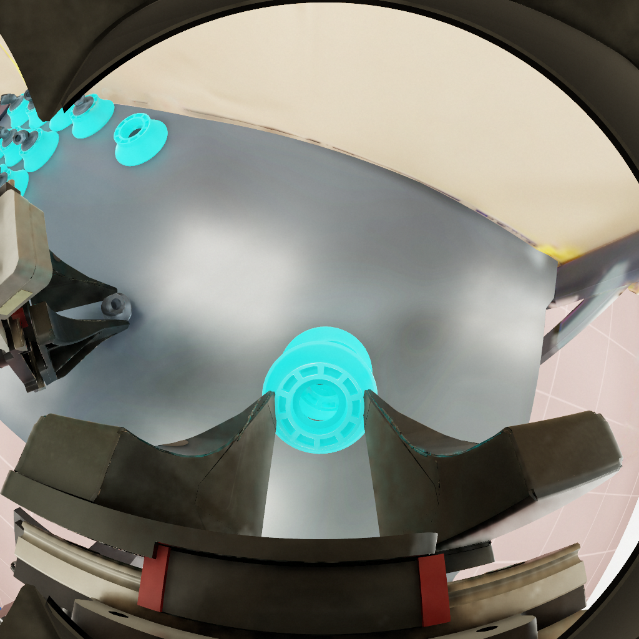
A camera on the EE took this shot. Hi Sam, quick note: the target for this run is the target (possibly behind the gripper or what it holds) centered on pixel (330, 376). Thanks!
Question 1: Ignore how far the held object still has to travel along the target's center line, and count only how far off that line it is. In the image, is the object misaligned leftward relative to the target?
Yes

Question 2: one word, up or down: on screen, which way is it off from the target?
down

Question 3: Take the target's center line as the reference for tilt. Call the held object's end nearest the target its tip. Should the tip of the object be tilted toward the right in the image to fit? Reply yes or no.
no

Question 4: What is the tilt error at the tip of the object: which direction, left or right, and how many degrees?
Right, 5°

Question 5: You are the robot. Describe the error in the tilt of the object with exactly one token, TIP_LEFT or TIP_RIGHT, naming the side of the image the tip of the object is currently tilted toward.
TIP_RIGHT
